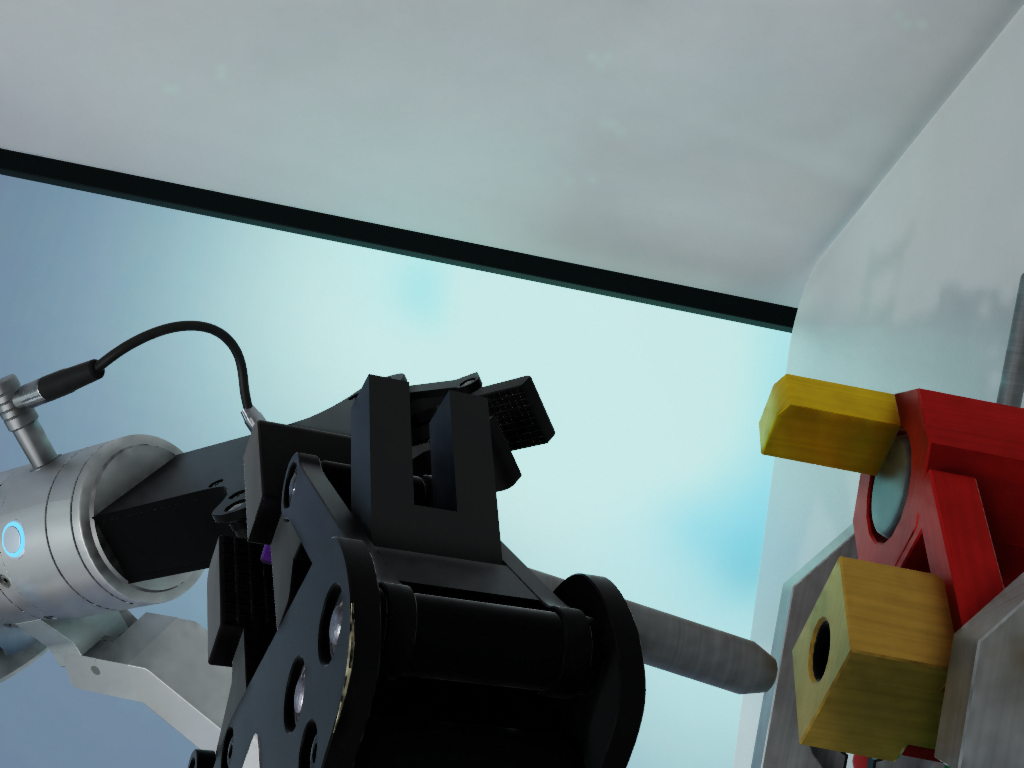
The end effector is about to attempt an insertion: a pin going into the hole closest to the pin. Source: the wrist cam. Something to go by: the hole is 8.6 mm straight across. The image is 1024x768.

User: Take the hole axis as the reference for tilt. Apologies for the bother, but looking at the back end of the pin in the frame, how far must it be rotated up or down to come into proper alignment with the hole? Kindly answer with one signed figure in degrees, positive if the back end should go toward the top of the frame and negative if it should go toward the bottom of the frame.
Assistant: -6°

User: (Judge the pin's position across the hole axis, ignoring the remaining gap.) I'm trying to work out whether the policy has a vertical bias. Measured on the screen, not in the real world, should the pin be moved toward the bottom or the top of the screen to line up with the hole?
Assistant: Top

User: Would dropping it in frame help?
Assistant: No

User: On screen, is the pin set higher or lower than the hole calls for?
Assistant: lower

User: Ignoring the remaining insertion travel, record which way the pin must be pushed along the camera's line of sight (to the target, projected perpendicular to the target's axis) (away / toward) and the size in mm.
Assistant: Away, 4.5 mm

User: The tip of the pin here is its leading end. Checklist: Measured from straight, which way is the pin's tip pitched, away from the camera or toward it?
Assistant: The tip is pitched 9° away from the camera.

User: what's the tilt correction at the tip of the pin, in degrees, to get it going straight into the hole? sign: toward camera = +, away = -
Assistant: +9°
